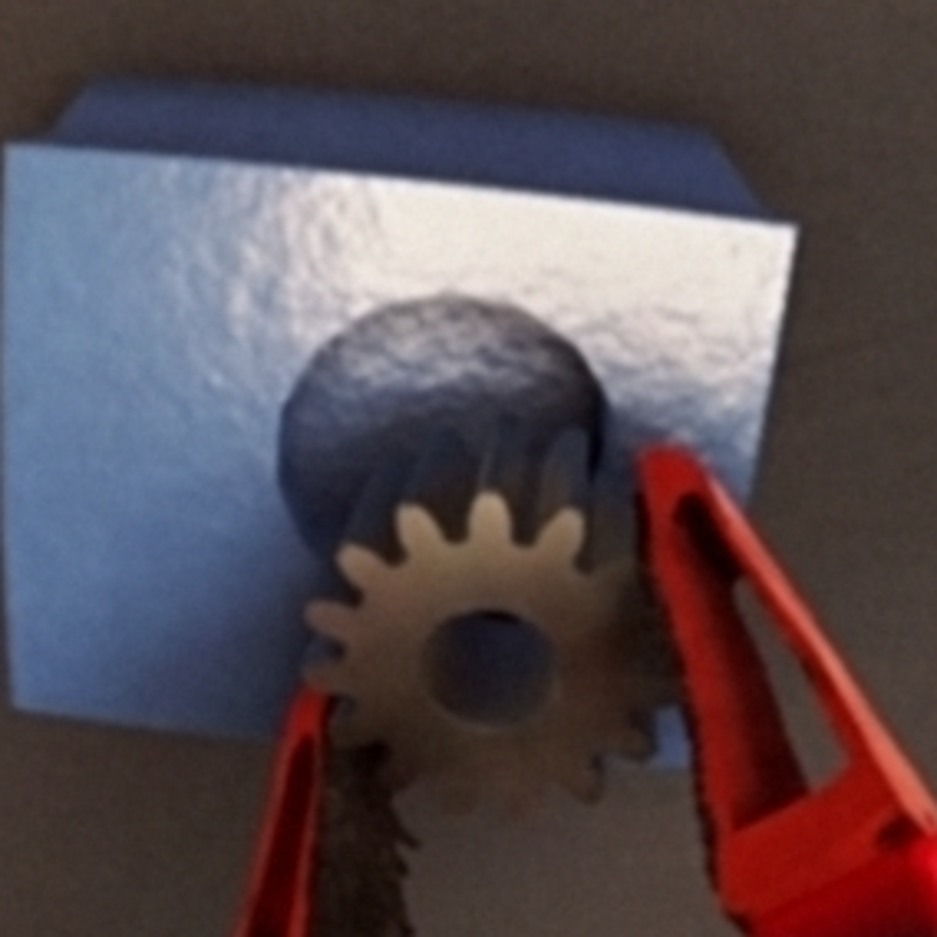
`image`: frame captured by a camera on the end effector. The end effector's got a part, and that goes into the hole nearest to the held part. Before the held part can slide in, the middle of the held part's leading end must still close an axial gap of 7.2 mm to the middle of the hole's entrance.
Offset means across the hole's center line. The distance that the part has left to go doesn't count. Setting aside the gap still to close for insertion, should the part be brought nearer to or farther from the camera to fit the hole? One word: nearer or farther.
nearer

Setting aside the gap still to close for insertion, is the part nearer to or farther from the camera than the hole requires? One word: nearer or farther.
farther

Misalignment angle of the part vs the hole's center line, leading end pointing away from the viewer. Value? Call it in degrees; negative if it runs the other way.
-1

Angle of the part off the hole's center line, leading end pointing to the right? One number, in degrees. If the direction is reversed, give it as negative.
8

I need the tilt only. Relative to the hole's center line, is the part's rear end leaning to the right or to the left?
Left

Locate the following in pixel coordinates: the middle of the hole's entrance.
[447, 461]

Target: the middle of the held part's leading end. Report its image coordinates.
[508, 569]

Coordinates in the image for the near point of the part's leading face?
[491, 411]

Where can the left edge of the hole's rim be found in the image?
[277, 479]

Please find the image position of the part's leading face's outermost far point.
[523, 709]

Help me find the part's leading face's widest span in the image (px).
330

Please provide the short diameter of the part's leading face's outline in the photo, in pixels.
293

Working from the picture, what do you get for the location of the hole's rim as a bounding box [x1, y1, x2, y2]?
[277, 293, 616, 614]

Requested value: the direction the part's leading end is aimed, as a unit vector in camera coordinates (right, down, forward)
[0.06, -0.31, 0.95]

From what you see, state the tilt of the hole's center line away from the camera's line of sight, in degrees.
19

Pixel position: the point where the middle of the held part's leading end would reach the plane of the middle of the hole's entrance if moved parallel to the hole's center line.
[504, 547]

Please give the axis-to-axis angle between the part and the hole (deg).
9
